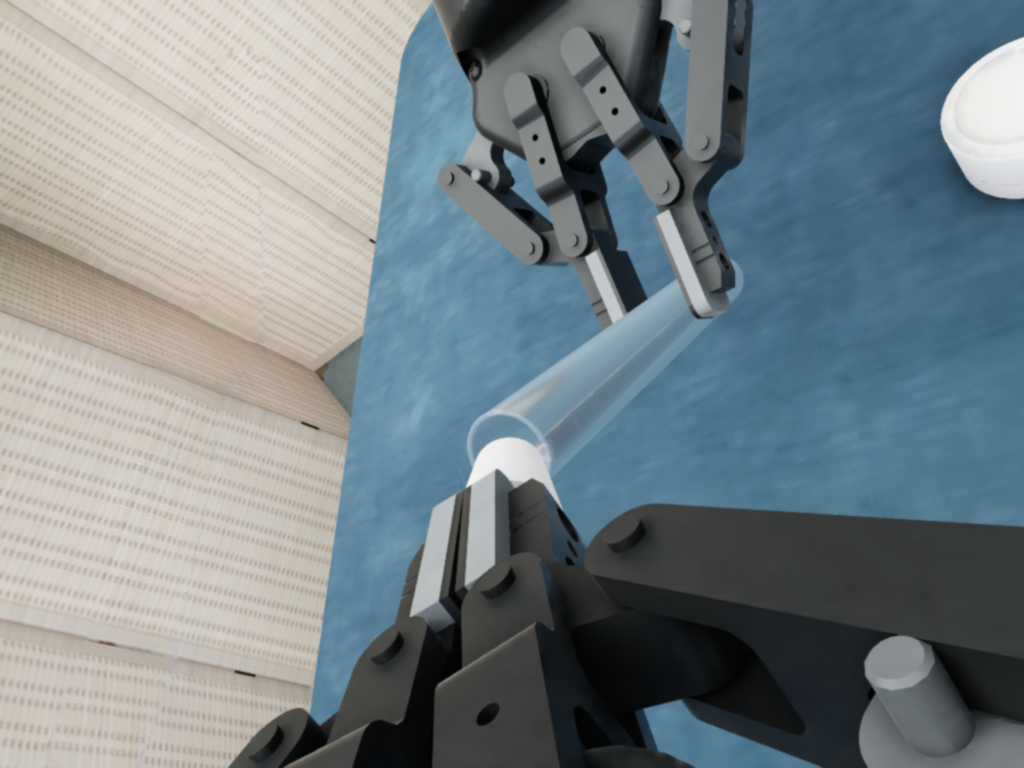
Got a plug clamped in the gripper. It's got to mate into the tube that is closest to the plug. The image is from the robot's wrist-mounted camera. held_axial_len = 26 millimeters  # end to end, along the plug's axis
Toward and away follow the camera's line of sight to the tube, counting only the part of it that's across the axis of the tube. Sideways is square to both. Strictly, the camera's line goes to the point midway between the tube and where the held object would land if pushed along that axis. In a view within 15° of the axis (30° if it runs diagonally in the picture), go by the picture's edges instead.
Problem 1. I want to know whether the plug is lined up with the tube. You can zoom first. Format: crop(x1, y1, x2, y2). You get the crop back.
crop(430, 360, 640, 570)
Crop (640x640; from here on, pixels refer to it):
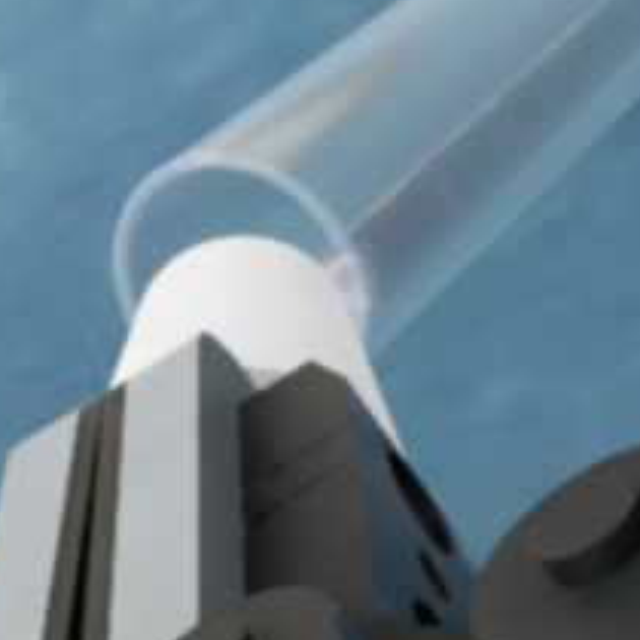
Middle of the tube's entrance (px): [235, 289]
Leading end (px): [243, 330]
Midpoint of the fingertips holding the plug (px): [210, 562]
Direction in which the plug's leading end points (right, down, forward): [-0.01, -0.34, 0.94]
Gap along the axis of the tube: 5.8 mm
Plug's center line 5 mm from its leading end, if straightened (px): [209, 358]

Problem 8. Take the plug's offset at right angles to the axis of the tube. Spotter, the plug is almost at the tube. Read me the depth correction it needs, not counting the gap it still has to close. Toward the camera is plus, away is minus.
-2.5 mm

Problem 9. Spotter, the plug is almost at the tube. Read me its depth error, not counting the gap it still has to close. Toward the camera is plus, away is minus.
+2.5 mm

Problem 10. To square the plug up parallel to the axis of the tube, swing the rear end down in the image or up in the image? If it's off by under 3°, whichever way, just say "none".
Up

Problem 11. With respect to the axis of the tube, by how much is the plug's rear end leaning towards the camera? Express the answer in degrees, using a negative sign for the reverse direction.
+20

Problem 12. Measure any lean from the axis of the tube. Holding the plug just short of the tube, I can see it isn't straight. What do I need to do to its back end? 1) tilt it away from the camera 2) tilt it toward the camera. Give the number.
1
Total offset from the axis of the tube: 3.6 mm
